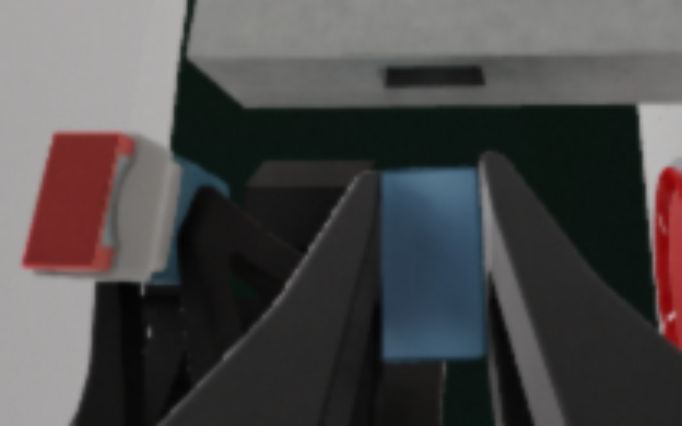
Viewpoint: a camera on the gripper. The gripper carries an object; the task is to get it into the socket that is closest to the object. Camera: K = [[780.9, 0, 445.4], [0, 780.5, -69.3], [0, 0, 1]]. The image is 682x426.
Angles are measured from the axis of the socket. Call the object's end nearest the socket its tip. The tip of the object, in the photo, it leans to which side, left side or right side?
left
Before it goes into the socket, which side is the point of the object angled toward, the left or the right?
It's angled toward the left.
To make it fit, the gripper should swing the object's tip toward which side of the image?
Right
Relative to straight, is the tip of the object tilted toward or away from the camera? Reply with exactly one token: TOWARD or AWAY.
TOWARD
